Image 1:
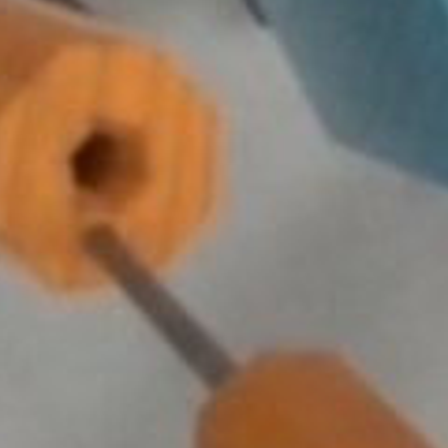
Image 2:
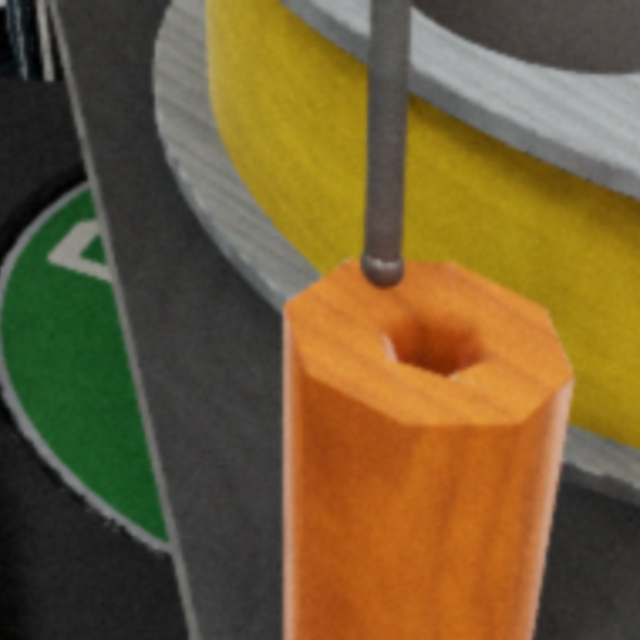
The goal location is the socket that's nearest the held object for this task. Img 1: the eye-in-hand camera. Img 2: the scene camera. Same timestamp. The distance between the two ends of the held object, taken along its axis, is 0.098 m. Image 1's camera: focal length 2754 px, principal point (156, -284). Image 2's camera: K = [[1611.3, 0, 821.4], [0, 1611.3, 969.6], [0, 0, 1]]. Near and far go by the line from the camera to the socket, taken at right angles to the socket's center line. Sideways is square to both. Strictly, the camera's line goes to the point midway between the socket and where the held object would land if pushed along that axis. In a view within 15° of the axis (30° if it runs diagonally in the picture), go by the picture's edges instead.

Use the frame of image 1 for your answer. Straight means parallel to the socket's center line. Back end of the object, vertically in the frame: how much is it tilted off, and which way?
7.5°, down

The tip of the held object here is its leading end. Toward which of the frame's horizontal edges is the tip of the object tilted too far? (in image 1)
Toward the top edge

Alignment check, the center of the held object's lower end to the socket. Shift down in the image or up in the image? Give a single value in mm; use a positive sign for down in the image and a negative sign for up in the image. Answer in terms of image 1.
-6

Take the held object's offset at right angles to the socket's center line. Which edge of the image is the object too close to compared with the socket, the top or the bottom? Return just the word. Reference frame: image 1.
bottom
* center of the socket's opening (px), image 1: (107, 167)
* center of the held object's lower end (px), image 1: (95, 235)
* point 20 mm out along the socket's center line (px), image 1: (202, 214)
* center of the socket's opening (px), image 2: (432, 338)
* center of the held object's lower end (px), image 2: (382, 286)
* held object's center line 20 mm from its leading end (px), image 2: (390, 23)
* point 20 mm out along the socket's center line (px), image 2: (451, 98)
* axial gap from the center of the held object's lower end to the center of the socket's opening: 1 mm
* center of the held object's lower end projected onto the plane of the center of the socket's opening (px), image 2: (381, 300)
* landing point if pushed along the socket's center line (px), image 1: (89, 232)
